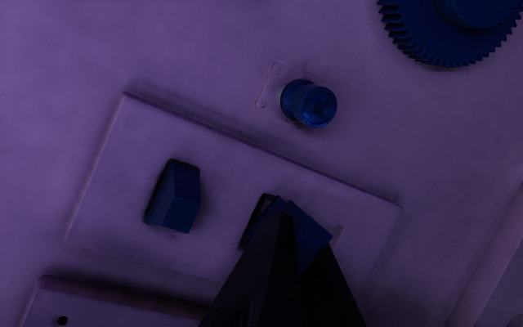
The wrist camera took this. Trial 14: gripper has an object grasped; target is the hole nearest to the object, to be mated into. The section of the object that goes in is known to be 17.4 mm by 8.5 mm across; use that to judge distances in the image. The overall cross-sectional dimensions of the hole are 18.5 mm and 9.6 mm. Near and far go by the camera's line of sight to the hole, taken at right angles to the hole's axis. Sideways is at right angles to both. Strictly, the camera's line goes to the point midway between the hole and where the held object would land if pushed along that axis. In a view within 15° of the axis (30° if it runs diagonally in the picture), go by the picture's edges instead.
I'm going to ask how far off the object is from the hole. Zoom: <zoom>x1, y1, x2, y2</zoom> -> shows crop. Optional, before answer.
<zoom>220, 160, 330, 270</zoom>
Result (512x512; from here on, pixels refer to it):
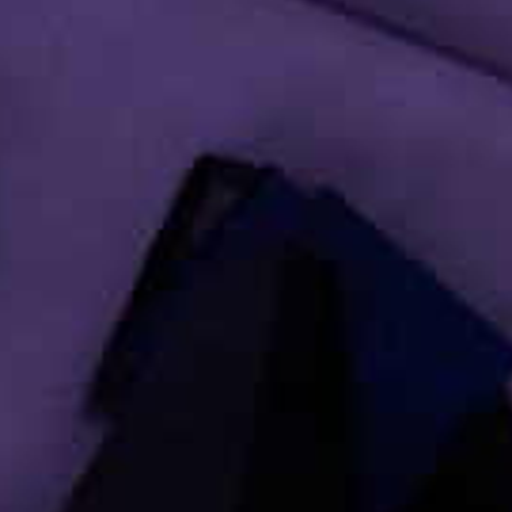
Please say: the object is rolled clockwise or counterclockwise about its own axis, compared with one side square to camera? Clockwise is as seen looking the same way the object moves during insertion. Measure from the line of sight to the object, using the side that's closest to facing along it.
counterclockwise
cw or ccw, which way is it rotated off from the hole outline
cw
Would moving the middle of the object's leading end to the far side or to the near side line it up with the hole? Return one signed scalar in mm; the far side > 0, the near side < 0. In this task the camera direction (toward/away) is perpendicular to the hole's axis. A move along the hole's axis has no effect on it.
+2.5
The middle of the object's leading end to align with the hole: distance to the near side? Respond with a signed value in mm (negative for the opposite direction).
-2.5
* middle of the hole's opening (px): (214, 308)
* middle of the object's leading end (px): (231, 281)
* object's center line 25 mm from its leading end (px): (369, 429)
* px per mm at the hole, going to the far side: 11.1
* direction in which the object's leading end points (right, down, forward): [-0.34, -0.28, 0.90]
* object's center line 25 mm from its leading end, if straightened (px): (371, 433)
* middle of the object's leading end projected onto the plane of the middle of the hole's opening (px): (219, 267)
